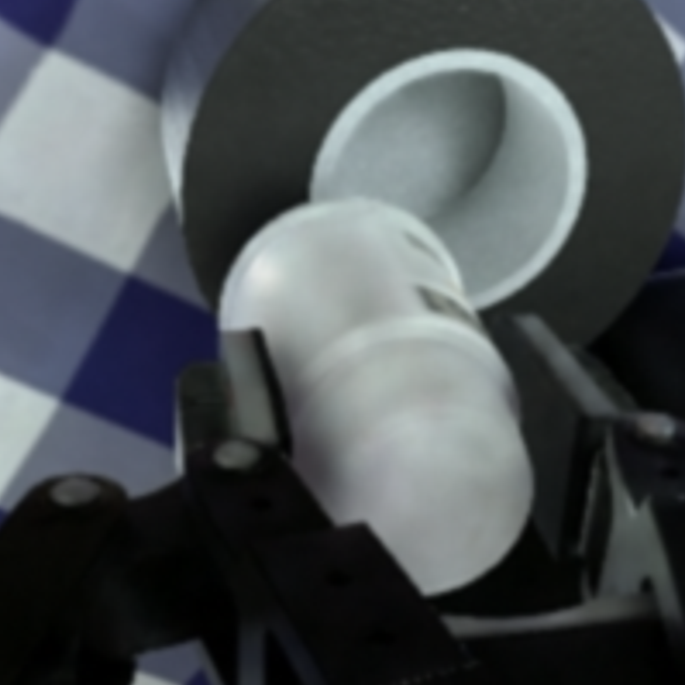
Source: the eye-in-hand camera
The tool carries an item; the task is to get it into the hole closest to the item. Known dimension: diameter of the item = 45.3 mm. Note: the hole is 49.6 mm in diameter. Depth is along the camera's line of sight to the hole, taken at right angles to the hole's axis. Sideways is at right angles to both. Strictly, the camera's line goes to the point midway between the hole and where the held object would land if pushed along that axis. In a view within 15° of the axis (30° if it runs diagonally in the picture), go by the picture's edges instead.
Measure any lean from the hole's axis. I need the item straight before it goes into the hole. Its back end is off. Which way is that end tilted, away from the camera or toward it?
Toward the camera.
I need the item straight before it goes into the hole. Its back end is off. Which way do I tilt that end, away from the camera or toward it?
Away from the camera.
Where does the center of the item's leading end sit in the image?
(341, 315)
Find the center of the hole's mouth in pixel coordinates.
(452, 191)
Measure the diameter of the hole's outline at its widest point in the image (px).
252 px
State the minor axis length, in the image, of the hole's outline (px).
219 px
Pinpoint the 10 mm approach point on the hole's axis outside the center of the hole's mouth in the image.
(469, 213)
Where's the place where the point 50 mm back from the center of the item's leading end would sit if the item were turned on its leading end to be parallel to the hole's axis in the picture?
(412, 489)
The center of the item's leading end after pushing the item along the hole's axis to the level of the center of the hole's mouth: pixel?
(323, 272)
